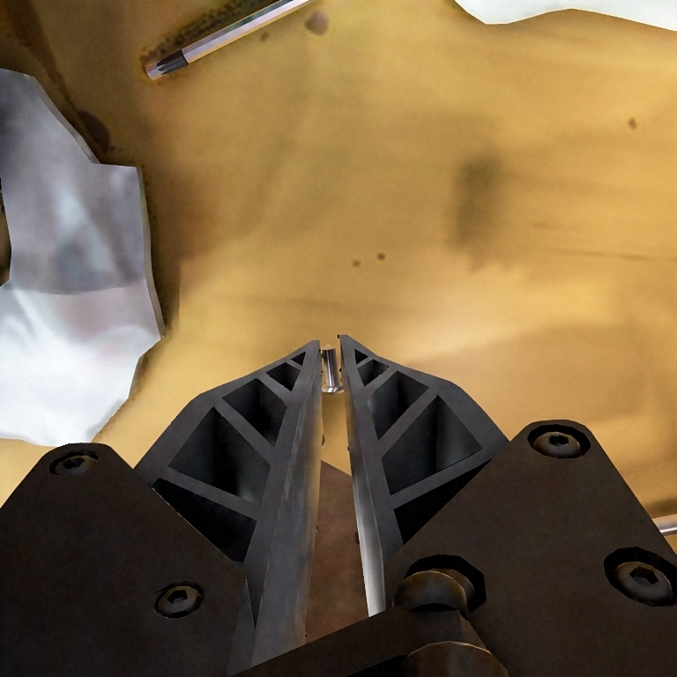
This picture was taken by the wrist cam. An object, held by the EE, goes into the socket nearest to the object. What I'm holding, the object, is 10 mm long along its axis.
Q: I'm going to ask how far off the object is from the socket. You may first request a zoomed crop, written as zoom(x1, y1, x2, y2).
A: zoom(210, 240, 540, 570)
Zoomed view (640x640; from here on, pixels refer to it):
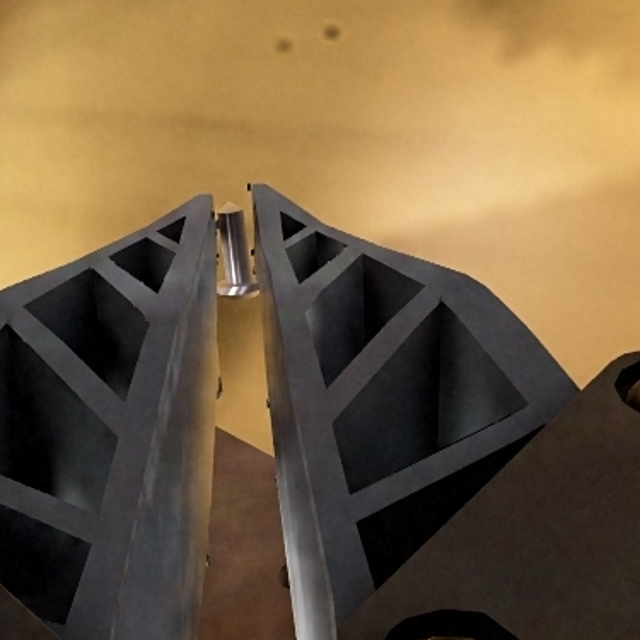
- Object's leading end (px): (242, 297)
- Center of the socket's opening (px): (306, 573)
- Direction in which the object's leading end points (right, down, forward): [0.14, 0.98, 0.15]
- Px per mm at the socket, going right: 9.6
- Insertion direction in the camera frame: [0.13, 0.96, 0.25]
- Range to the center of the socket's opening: 13.0 cm
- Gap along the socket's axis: 27.6 mm
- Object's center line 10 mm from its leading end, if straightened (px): (229, 207)
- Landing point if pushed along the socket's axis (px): (274, 528)
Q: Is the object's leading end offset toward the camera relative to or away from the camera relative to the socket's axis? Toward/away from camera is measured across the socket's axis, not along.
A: Away
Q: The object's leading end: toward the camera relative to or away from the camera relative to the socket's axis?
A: Away
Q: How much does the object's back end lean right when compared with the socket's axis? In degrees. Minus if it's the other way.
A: 0
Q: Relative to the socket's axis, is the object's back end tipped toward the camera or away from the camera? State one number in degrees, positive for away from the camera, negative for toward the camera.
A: 6
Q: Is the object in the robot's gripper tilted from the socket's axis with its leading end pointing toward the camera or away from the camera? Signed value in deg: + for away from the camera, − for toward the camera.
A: -6
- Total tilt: 6 deg
